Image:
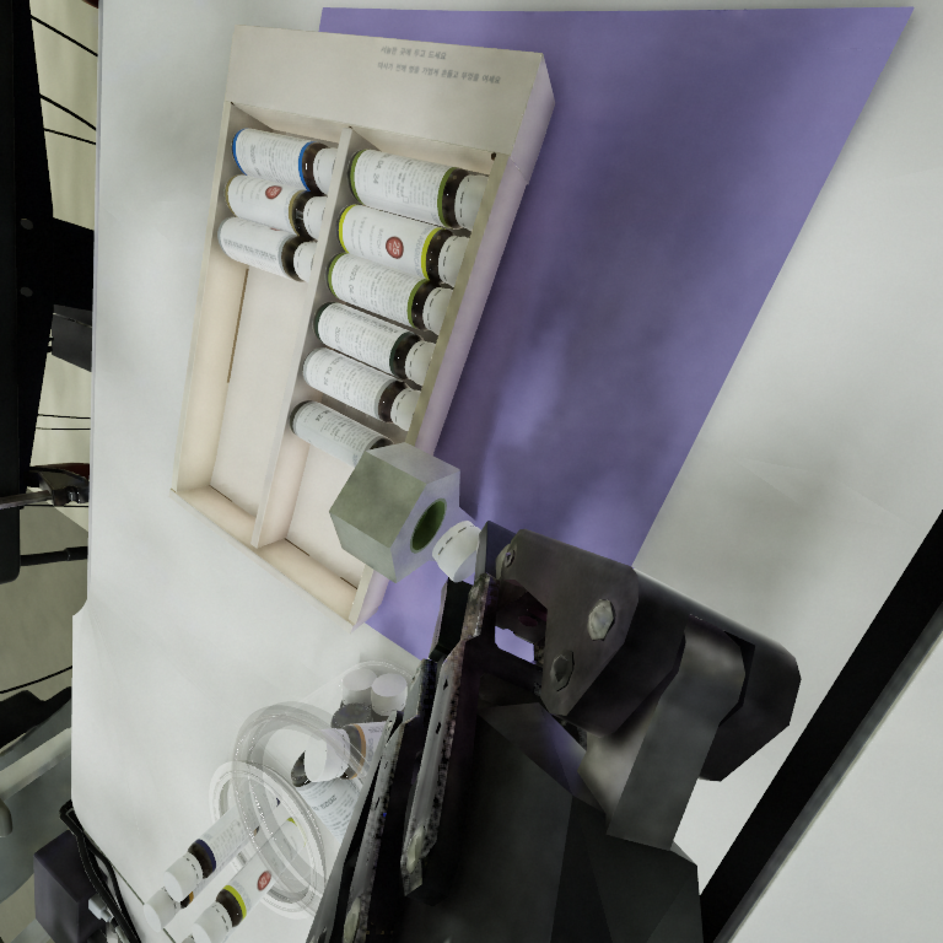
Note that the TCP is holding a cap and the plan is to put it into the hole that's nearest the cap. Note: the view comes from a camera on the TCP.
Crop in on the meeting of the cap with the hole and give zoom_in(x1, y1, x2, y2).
zoom_in(400, 500, 530, 630)
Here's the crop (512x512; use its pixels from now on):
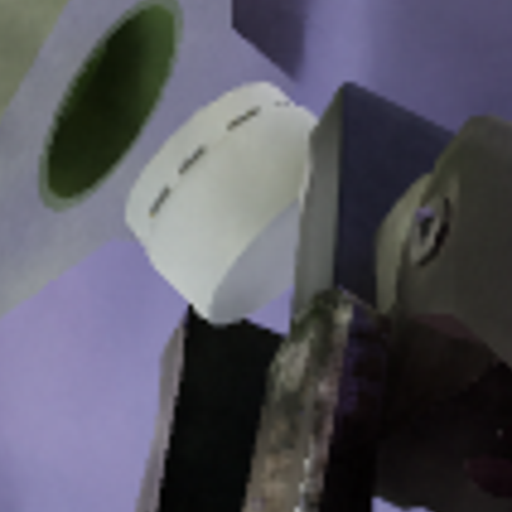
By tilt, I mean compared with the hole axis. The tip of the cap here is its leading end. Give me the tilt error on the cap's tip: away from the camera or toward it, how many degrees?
Away from the camera, 4°
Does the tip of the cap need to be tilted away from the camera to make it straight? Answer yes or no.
no
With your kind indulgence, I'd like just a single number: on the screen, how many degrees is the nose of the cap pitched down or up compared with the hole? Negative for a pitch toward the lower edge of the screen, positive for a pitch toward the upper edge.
+16°
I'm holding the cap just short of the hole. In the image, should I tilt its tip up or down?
Down
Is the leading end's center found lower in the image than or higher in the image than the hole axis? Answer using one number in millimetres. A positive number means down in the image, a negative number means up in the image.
0.3
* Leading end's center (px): (203,156)
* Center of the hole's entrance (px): (113,102)
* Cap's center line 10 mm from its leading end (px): (267,225)
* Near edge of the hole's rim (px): (77,81)
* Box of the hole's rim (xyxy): [47, 5, 175, 198]
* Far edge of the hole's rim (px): (145,120)
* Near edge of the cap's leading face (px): (170,135)
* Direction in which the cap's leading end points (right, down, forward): [-0.66, -0.61, 0.43]
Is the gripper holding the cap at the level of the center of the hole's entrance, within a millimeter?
No
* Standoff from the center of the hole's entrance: 11.6 mm
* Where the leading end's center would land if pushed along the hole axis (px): (112,105)
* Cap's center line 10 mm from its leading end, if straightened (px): (285,203)
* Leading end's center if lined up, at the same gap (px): (204,154)
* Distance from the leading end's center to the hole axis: 0.3 mm
